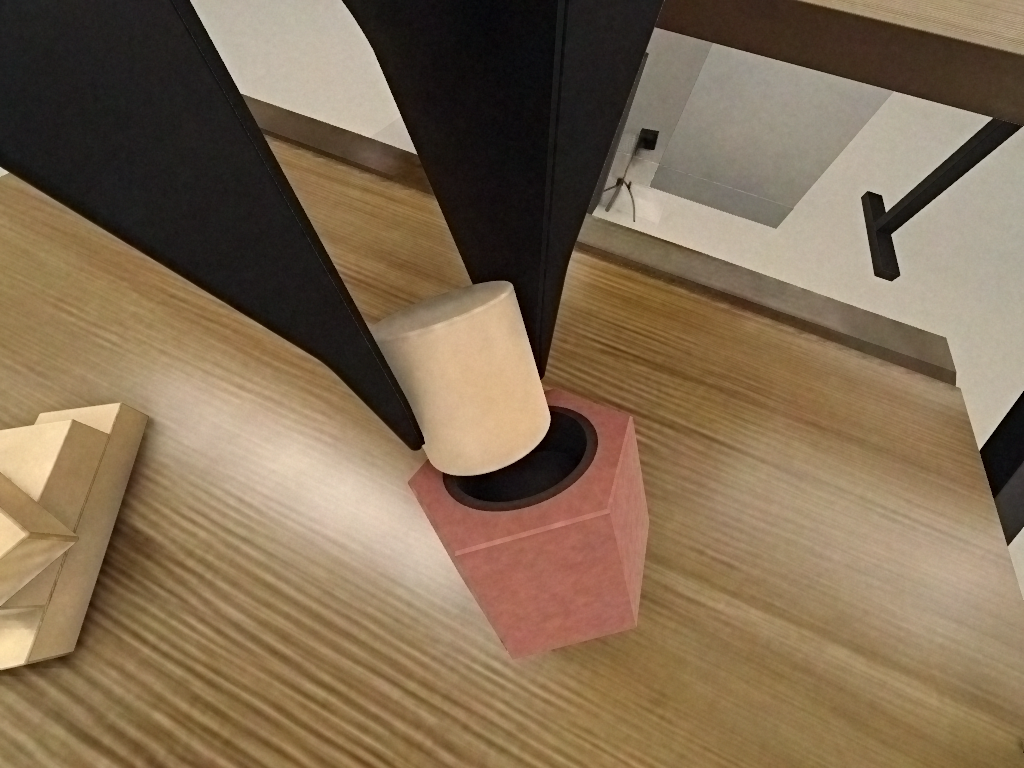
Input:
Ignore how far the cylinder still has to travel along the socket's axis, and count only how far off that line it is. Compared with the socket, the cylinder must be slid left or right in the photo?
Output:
Right
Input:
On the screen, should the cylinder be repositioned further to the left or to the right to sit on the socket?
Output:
It should be repositioned further to the right.
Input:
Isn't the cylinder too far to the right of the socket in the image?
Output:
No
